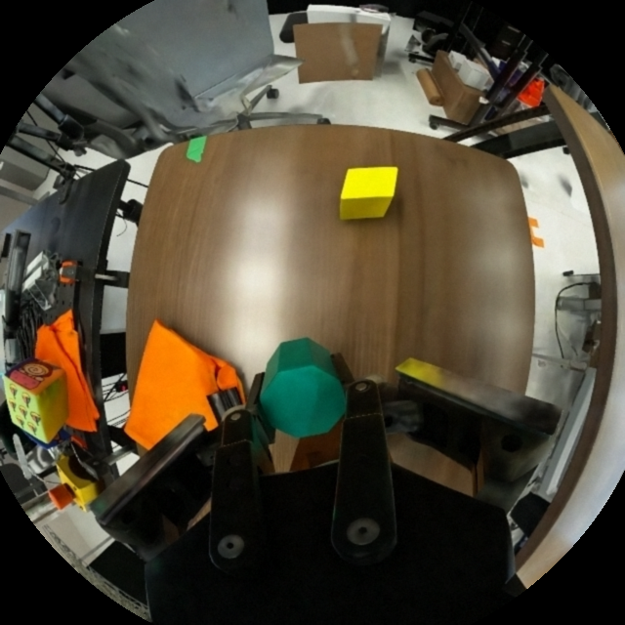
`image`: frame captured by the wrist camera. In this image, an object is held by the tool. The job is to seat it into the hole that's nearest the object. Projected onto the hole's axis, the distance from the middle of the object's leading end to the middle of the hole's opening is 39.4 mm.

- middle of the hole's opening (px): (334, 466)
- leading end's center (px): (309, 412)
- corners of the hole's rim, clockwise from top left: (305, 453), (365, 441), (373, 481), (295, 493)
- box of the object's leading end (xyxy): [292, 391, 331, 439]
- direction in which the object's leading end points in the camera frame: [0.19, 0.96, 0.22]
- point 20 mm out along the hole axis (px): (327, 439)
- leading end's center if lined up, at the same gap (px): (319, 410)
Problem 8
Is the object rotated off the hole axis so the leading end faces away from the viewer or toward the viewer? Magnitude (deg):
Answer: 15 deg away
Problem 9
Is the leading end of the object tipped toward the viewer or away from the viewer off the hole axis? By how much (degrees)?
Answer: 15 deg away
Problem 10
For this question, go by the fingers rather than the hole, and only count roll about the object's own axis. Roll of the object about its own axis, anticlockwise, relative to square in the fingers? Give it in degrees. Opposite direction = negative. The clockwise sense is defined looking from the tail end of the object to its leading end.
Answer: 1
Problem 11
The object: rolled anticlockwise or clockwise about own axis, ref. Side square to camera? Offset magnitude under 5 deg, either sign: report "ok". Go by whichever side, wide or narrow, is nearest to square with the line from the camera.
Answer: ok
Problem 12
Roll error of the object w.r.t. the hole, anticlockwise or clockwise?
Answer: anticlockwise
